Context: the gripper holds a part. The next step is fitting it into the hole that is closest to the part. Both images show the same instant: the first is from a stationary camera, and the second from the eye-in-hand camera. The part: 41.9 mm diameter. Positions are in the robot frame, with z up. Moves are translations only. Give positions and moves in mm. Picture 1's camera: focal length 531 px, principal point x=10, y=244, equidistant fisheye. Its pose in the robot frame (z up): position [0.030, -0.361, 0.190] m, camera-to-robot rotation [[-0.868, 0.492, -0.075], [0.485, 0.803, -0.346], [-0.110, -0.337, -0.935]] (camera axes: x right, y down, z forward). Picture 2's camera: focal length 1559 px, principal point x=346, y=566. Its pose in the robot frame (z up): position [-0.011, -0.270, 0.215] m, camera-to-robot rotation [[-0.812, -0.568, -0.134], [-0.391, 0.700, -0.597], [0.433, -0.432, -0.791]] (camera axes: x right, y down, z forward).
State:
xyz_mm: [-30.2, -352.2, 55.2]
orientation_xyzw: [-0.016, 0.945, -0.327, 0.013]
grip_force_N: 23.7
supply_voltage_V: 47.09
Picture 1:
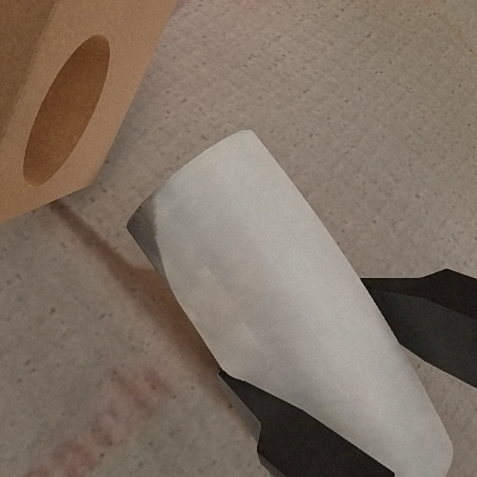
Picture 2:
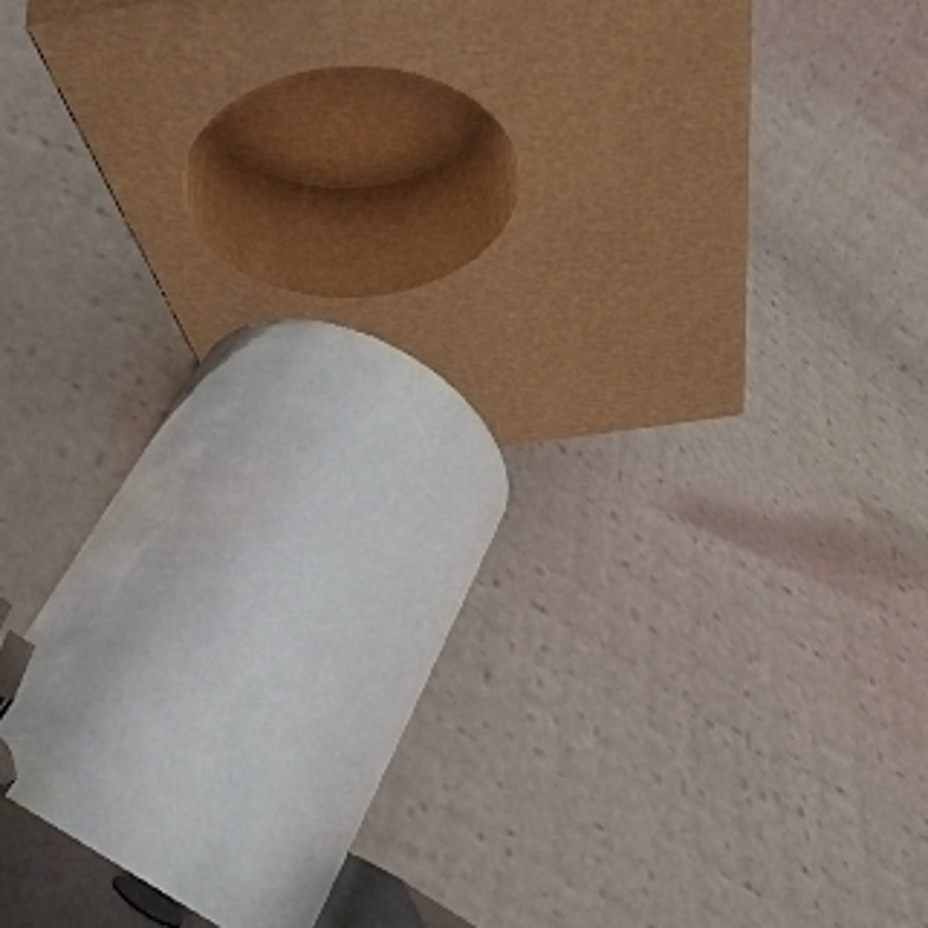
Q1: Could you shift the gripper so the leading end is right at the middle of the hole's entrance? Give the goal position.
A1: [-12.4, -383.4, 60.9]
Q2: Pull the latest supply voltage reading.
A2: 47.09 V
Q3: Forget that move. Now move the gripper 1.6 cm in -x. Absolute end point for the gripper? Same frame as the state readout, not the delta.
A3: [-46.2, -352.2, 55.2]
